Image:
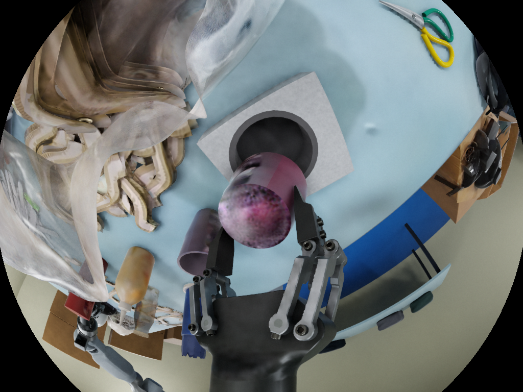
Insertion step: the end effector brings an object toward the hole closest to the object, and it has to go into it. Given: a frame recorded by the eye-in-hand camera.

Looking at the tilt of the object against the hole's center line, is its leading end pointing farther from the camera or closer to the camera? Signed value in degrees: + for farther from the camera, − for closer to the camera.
15
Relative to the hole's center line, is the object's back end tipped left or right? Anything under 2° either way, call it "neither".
Left
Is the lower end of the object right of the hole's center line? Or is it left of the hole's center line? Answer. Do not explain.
Left
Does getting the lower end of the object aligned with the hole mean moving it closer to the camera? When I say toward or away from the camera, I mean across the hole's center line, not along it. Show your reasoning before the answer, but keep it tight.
Leading end at (268, 189), hole at (275, 155)
Gap along the axis ≈ 15.9 mm
Pushed straight in, it lands at (267, 182)
Its miss has a component of 23.2 px farther from the camera
Scale that way ≈ 0.79 px/mm
Offset = 23.2 / 0.79 = 29.4 mm
=> Yes
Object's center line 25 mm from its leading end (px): (263, 199)
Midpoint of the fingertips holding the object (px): (262, 201)
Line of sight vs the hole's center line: 25°
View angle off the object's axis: 26°
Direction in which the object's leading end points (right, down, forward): [0.25, -0.42, 0.87]
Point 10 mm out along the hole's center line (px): (276, 159)
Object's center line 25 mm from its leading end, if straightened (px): (272, 204)
